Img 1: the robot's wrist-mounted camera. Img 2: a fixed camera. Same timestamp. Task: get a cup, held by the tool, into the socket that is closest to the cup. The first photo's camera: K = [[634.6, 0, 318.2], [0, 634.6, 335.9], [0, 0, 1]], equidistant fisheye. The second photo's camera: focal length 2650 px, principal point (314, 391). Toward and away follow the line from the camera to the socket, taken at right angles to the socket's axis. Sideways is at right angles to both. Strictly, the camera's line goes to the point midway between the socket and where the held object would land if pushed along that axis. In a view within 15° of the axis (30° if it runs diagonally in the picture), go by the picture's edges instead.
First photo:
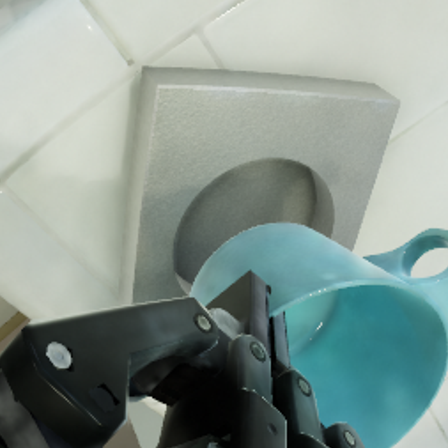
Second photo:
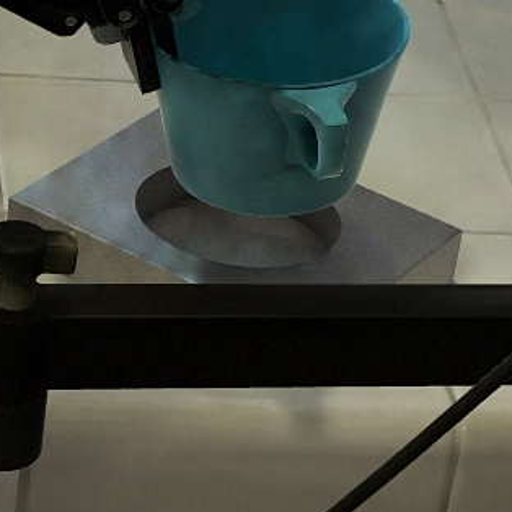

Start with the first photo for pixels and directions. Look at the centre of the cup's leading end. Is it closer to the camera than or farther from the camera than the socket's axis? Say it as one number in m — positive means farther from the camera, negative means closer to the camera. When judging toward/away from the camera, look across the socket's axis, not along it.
+0.005
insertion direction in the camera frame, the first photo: [-0.46, -0.63, 0.62]
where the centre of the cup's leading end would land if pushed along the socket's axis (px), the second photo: (256, 227)
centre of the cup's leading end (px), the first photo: (265, 294)
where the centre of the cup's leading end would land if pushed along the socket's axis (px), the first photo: (243, 262)
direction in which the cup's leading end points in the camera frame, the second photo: [-0.06, 0.81, 0.58]

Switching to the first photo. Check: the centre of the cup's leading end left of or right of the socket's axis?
left

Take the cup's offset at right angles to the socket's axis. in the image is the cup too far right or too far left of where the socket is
too far left
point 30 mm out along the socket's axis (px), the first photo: (287, 280)
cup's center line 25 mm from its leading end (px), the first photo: (289, 330)
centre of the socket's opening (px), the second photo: (238, 212)

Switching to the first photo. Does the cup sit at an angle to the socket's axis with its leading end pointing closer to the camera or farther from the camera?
farther

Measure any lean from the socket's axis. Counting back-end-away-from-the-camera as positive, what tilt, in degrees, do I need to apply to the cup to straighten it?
4.9 degrees
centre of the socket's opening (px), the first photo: (257, 240)
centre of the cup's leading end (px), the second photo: (264, 172)
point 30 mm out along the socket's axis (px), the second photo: (249, 143)

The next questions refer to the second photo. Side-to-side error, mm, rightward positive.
7 mm
